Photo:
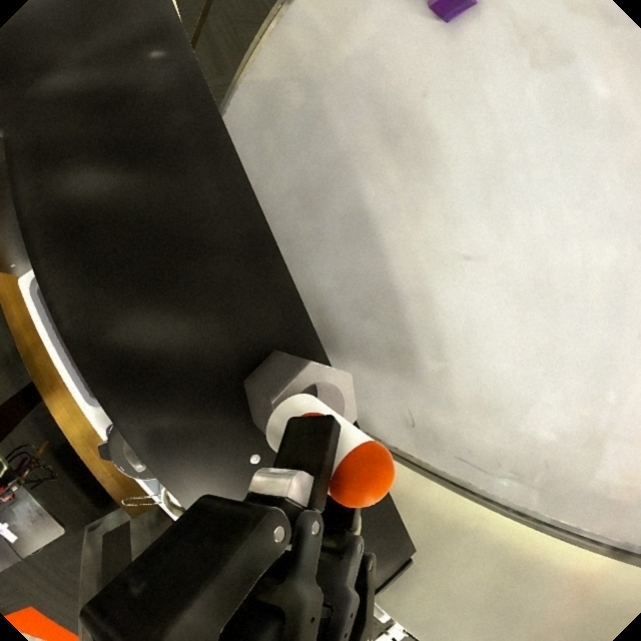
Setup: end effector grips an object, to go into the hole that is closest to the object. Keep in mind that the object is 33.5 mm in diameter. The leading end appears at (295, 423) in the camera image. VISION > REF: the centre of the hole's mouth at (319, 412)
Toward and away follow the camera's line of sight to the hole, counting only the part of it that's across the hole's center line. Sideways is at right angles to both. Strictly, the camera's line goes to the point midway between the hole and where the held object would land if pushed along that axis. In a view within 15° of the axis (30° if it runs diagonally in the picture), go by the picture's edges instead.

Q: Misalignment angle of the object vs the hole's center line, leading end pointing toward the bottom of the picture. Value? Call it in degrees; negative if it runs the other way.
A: -3
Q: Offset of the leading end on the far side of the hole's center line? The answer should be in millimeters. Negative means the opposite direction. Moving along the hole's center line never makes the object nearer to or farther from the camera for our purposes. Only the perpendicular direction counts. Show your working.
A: Leading end at (295, 423), hole at (319, 412)
Gap along the axis ≈ 7.8 mm
Pushed straight in, it lands at (288, 418)
Its miss has a component of 22.5 px to the near side
Scale that way ≈ 1.54 px/mm
Offset = 22.5 / 1.54 = 14.6 mm
Answer: -14.6
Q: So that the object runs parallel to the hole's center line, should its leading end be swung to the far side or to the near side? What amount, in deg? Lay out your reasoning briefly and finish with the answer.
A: Leading end at (295, 423)
50 mm back along its center line: (367, 478)
If it were straight, that would be at (359, 467)
The difference has a component of 14.9 px to the far side
At about 1.67 px/mm, that's 14.9 / 1.67 = 8.9 mm
Its tail end leans asin(8.9 / 50) = 10° that way, so its leading end points to the near side
Answer: Far side, 10°
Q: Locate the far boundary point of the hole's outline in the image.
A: (339, 425)
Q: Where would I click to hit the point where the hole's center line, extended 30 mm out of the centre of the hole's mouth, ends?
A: (353, 430)
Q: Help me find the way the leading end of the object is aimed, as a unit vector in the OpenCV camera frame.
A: [-0.61, -0.20, 0.77]
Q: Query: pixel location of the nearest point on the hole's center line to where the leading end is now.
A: (327, 416)
